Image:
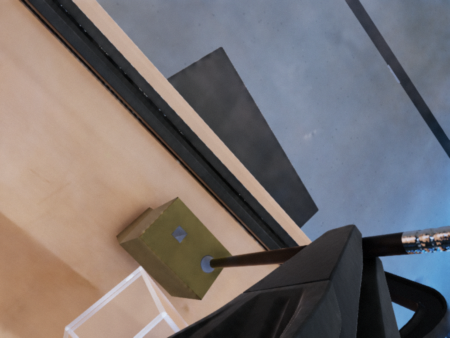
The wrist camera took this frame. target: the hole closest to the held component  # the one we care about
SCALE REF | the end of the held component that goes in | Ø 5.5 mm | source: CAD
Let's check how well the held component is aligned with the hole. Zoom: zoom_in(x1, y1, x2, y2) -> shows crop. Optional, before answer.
zoom_in(160, 220, 260, 320)
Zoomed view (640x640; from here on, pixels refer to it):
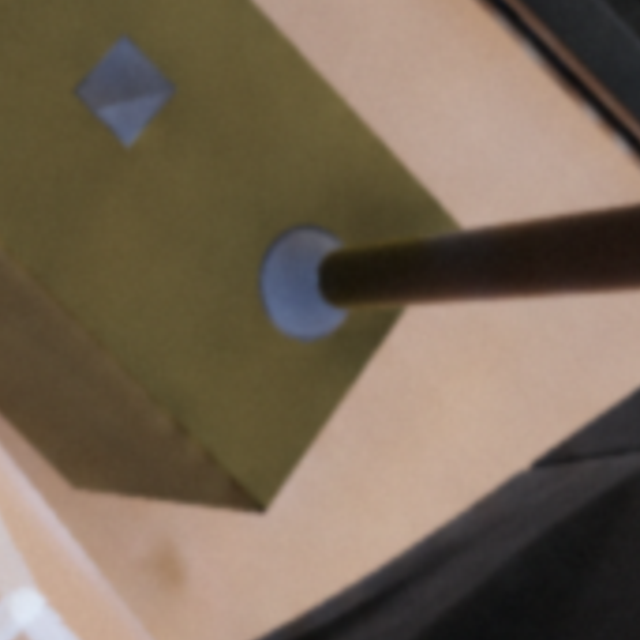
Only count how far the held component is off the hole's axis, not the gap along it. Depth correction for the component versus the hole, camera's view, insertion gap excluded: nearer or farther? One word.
farther
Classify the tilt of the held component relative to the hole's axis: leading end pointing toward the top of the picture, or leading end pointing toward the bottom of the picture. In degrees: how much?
1° down
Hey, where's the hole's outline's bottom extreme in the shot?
[310, 336]
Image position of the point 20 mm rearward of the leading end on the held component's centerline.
[467, 265]
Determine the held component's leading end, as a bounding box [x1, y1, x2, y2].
[309, 248, 360, 310]
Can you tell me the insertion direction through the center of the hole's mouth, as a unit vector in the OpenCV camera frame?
[-0.53, 0.28, 0.80]
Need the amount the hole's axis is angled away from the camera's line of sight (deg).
29
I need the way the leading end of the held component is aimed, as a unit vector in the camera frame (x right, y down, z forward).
[-0.53, 0.30, 0.79]
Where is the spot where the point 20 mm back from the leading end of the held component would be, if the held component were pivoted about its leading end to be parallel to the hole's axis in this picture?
[465, 270]
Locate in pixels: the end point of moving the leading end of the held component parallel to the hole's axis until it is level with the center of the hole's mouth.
[290, 282]
